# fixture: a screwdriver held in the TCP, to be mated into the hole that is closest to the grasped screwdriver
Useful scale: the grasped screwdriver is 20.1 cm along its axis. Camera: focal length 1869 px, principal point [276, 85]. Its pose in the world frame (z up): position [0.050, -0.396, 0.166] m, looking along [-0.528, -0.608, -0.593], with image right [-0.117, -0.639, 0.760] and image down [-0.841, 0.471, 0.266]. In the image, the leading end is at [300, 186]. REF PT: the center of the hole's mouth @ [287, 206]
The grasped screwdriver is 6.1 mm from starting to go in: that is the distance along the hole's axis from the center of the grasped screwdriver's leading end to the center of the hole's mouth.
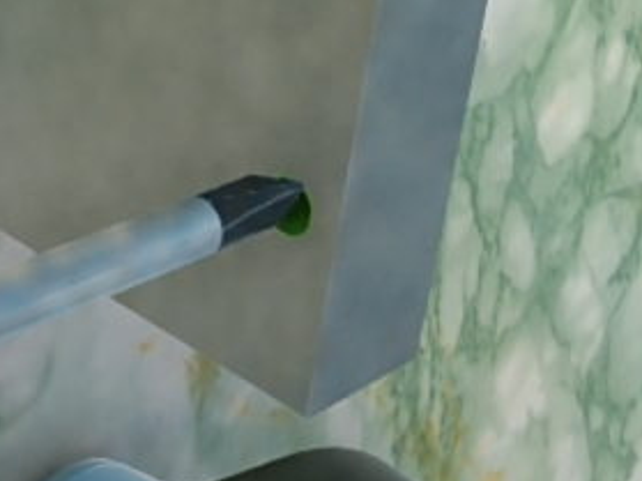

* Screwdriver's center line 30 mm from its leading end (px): [88, 269]
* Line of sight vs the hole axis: 45 deg
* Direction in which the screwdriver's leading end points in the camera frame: [0.66, -0.22, 0.71]
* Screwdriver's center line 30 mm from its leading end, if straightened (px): [93, 274]
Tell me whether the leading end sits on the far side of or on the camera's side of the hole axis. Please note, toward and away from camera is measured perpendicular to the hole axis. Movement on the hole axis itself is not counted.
Camera's side
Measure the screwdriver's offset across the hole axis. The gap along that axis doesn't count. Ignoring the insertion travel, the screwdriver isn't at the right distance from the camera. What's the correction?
Move it farther from the camera.
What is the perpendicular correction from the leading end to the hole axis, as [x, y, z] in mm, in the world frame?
[-6.1, 1.7, -6.4]
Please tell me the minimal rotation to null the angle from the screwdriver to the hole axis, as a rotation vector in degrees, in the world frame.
[1, 0, 0]
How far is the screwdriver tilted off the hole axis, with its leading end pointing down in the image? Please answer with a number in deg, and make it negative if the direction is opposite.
+1
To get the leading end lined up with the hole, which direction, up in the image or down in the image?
Down
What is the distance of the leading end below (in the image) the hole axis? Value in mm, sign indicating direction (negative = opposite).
-1.5
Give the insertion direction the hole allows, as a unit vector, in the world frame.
[-0.26, -0.97, 0.00]
